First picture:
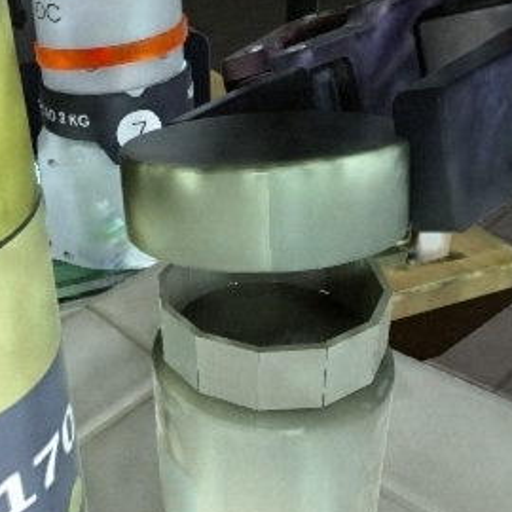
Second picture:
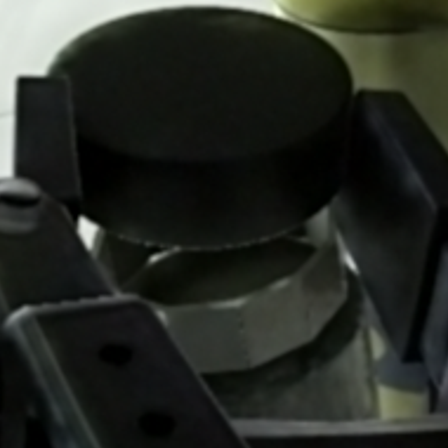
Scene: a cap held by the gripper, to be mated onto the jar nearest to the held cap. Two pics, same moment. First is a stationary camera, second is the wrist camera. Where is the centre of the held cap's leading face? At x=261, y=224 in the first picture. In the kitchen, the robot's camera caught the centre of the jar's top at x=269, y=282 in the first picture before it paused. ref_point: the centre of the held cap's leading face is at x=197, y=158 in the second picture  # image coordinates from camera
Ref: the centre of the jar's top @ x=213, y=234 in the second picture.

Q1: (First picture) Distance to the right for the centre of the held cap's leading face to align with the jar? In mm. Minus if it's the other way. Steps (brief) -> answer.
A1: Leading end at x=261, y=224, jar at x=269, y=282
Gap along the axis ≈ 12.1 mm
Pushed straight on, it lands at x=260, y=287
Its miss has a component of 9.0 px to the left
Scale that way ≈ 6.11 px/mm
Offset = 9.0 / 6.11 = 1.5 mm
Answer: 1.5
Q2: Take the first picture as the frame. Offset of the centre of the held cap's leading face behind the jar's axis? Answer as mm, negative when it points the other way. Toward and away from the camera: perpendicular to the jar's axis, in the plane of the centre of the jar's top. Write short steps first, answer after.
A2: The first picture: leading end at x=261, y=224, jar at x=269, y=282
The second picture: leading end at x=197, y=158, jar at x=213, y=234
Let g be the gap along the axis, d the offset away from the first picture's camera, and s the offset to the right in the first picture
s ≈ -1.5 mm
In the first picture it looks 9.2 mm out along the axis: 0.84 g + 0.54 d = 9.2
In the second picture it looks 11.5 mm out along the axis: 0.85 g - 0.41 d - 0.34 s = 11.5
Solving: g = 12.1 mm, d = -1.8 mm
Answer: -1.8
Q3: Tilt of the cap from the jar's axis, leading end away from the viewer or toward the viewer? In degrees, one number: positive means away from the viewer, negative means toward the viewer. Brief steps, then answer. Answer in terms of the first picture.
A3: If it were straight, the cap would be seen about 61° from end-on
It's seen about 72° from end-on
Its top leans 72 - 61 = 11° away from the viewer, so its leading end points toward the viewer
Answer: -11
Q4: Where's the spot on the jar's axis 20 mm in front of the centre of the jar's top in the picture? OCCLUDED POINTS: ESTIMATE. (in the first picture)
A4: x=272, y=174
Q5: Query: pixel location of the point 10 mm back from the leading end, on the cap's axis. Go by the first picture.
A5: x=259, y=163
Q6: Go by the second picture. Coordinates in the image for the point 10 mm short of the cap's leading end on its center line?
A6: x=196, y=101
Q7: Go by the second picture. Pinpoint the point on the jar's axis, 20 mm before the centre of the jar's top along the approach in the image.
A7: x=189, y=118
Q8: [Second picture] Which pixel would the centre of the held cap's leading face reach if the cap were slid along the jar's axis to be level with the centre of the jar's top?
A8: x=211, y=226
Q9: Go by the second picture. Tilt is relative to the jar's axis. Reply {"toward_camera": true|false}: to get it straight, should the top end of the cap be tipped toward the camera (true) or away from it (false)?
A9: {"toward_camera": false}
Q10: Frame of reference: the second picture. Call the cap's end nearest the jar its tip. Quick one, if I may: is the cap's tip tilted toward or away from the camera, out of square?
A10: Away
